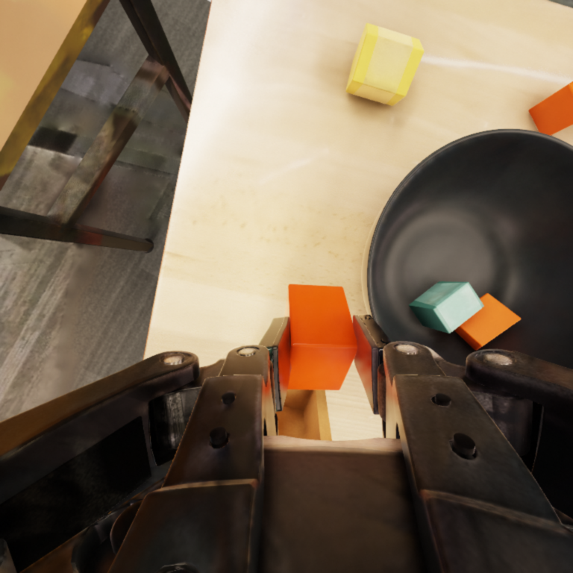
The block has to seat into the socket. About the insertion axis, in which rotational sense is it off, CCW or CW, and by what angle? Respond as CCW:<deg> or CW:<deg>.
CCW:6

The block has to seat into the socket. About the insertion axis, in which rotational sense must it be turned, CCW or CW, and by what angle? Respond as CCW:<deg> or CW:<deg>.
CW:6

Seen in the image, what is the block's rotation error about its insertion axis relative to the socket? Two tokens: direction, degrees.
anticlockwise 6

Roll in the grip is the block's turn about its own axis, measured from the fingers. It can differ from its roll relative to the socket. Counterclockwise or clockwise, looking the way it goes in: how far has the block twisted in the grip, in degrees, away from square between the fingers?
counterclockwise, 5 degrees

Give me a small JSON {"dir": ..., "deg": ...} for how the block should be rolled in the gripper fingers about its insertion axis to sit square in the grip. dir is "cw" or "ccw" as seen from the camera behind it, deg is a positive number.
{"dir": "cw", "deg": 5}

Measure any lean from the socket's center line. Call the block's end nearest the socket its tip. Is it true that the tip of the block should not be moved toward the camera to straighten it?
No

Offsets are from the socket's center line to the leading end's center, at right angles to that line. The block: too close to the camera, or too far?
Too far

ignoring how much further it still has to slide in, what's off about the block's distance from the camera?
it's too far

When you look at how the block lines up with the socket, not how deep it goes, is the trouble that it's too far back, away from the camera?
Yes

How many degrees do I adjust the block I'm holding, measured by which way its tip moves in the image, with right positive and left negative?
-5°

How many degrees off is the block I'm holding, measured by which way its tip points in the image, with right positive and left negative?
5°

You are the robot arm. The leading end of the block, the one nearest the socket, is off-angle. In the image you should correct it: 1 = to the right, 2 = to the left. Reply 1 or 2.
2
